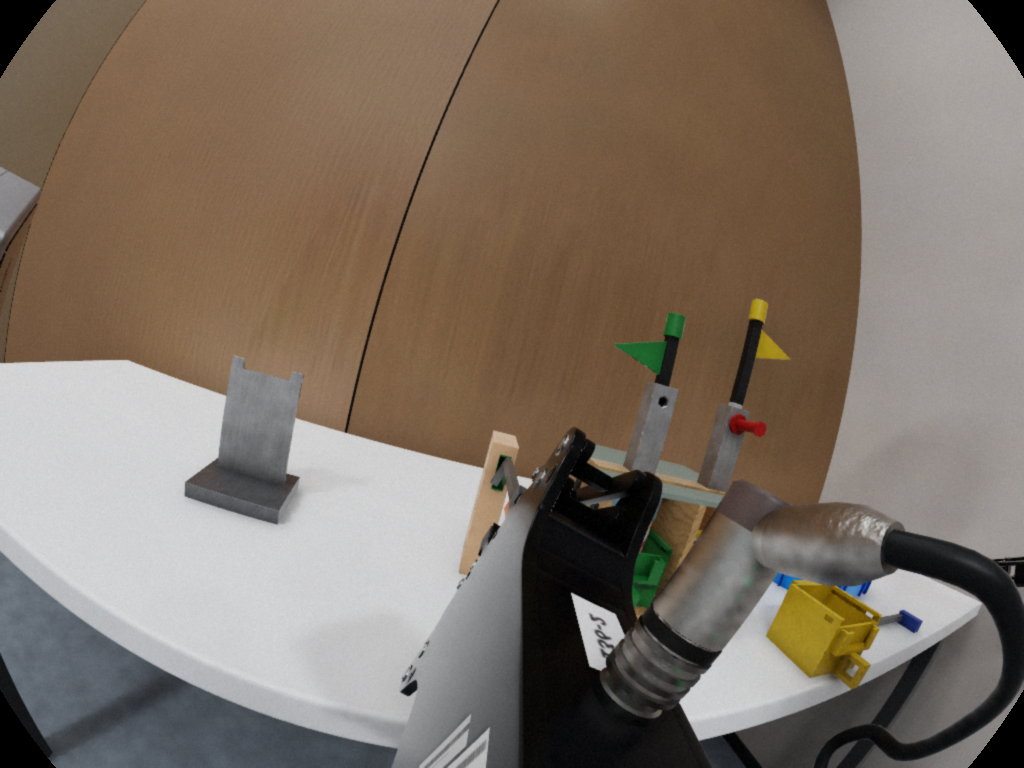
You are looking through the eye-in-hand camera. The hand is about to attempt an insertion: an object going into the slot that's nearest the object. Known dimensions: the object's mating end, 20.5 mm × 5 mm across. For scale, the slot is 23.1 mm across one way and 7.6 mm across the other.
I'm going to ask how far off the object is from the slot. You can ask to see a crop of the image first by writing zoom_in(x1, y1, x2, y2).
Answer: zoom_in(440, 420, 540, 520)
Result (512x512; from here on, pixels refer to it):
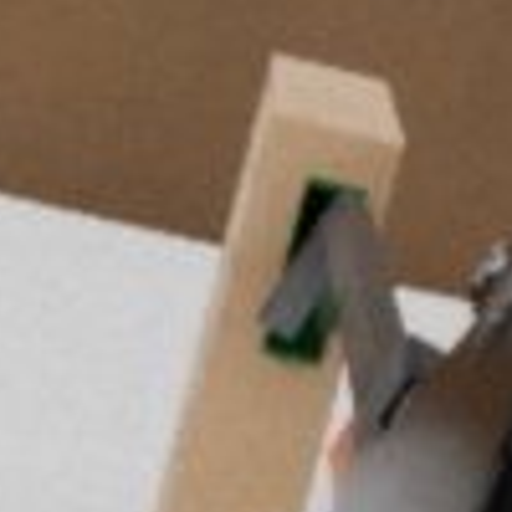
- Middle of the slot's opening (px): (314, 272)
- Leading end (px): (314, 260)
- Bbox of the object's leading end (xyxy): [257, 187, 372, 332]
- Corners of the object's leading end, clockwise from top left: (340, 187), (372, 207), (288, 332), (257, 313)
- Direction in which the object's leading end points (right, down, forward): [-0.06, -0.03, 1.00]
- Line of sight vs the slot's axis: 14°

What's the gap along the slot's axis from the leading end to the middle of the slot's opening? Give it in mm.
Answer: Unclear when looking along the axis: roughly 0 to 15 mm. A look from the side would help.
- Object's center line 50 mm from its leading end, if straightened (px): (321, 370)
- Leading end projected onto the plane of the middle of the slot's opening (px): (314, 256)

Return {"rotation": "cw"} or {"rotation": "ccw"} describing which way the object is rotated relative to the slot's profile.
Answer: {"rotation": "cw"}

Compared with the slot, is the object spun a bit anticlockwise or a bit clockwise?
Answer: clockwise

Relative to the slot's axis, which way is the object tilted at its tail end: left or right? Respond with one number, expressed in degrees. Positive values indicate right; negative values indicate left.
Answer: 1

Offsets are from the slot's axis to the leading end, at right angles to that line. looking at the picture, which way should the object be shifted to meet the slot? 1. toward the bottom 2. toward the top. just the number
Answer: 1

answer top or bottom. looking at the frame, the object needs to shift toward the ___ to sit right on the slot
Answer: bottom
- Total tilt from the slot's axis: 1°
